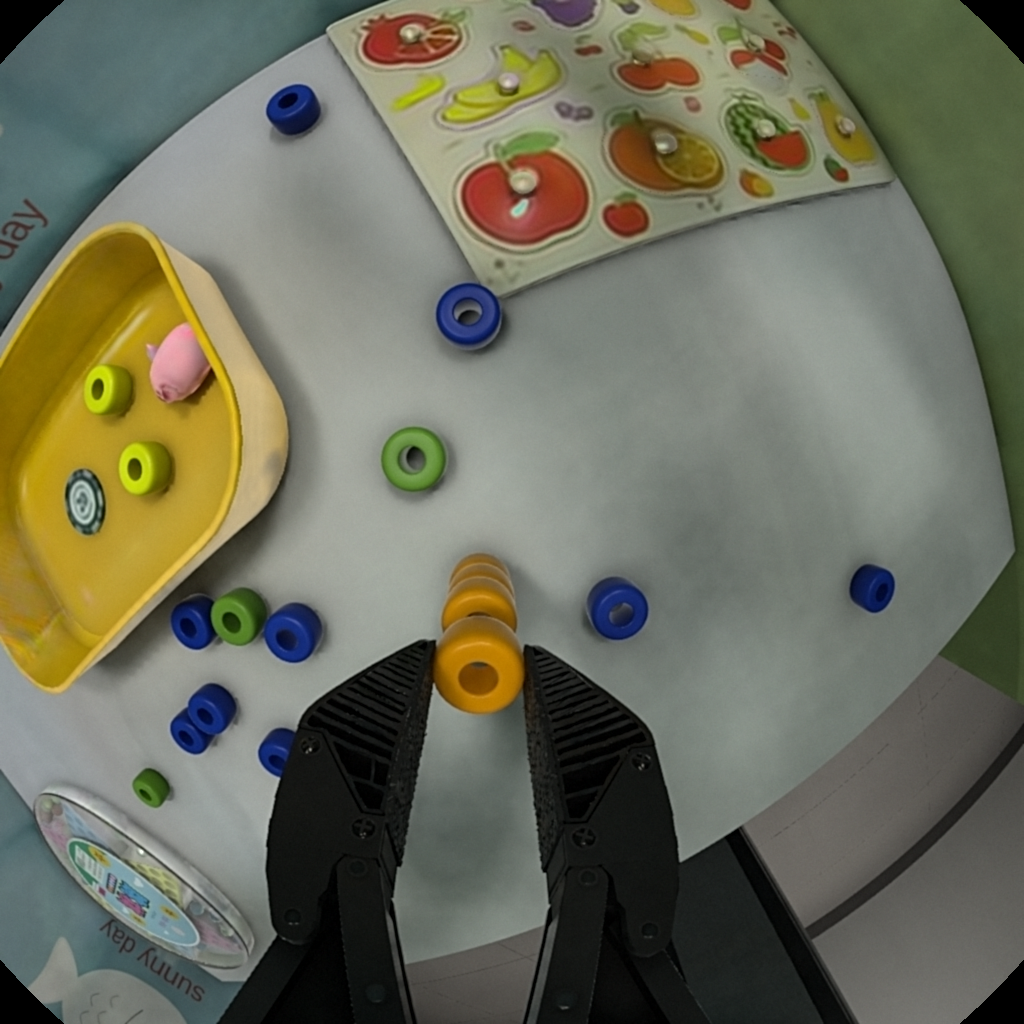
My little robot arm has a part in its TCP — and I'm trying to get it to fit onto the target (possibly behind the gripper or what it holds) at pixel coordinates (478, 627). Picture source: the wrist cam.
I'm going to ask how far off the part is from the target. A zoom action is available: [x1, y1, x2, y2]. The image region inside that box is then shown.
[400, 550, 570, 720]
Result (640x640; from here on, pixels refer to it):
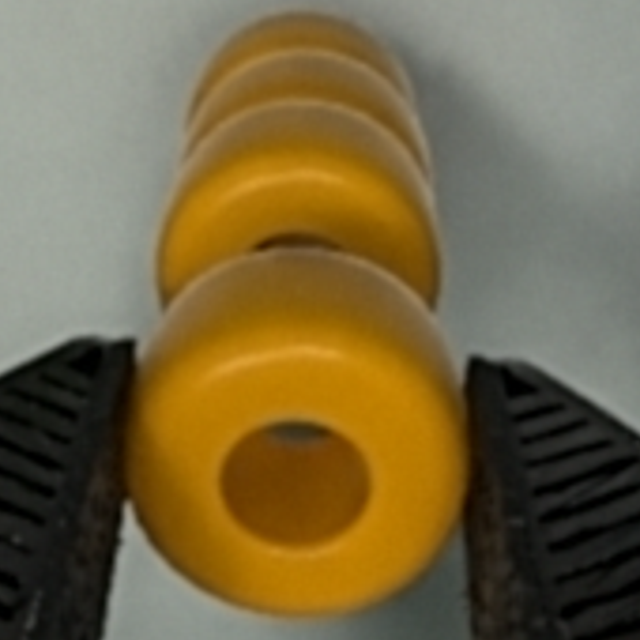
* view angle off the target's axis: 23.9°
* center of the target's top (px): (297, 291)
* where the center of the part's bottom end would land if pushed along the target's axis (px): (303, 315)
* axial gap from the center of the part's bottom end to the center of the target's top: 14 mm
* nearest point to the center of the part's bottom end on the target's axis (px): (293, 355)
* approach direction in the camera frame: [-0.04, -0.17, 0.98]

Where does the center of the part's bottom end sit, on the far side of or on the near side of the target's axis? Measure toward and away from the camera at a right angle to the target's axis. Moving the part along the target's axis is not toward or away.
far side

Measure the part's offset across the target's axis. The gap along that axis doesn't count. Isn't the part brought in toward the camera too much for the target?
No
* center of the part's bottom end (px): (299, 381)
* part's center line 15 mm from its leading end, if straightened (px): (294, 464)

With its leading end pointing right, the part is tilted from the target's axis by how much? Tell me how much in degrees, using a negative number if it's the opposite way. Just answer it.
-0.4

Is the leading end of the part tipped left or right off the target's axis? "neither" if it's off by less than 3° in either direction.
neither
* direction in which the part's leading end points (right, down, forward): [-0.05, -0.16, 0.99]
